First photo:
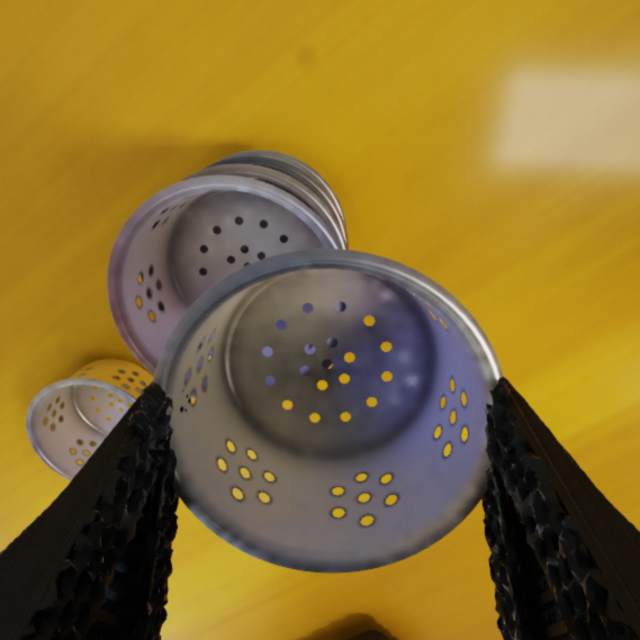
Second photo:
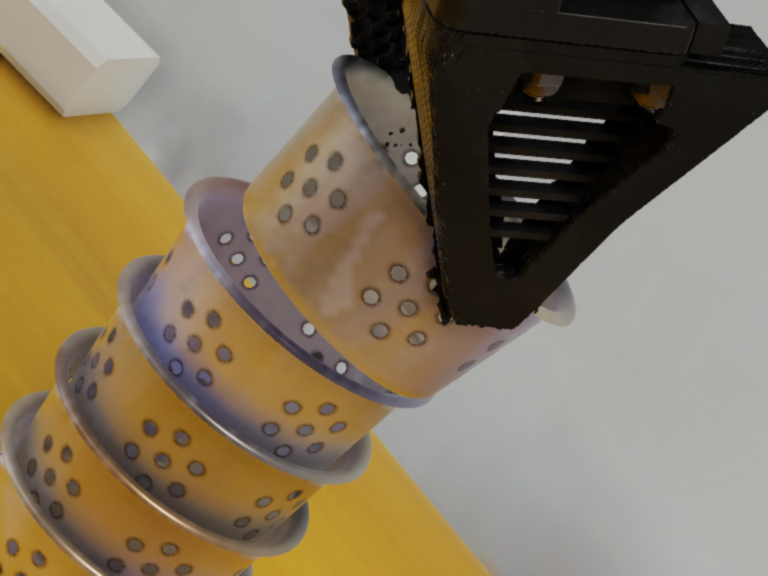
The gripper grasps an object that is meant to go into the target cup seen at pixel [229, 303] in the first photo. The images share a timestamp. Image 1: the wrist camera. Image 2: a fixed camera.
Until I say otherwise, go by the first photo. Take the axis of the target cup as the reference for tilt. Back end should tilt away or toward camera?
away
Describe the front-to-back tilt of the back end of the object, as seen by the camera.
Leaning toward the camera
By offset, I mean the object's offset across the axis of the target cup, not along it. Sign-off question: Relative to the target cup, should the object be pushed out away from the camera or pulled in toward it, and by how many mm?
In toward the camera, 5 mm
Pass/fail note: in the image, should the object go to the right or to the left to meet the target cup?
To the left
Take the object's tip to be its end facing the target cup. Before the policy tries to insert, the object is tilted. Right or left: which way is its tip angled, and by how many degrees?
Right, 2.0 degrees
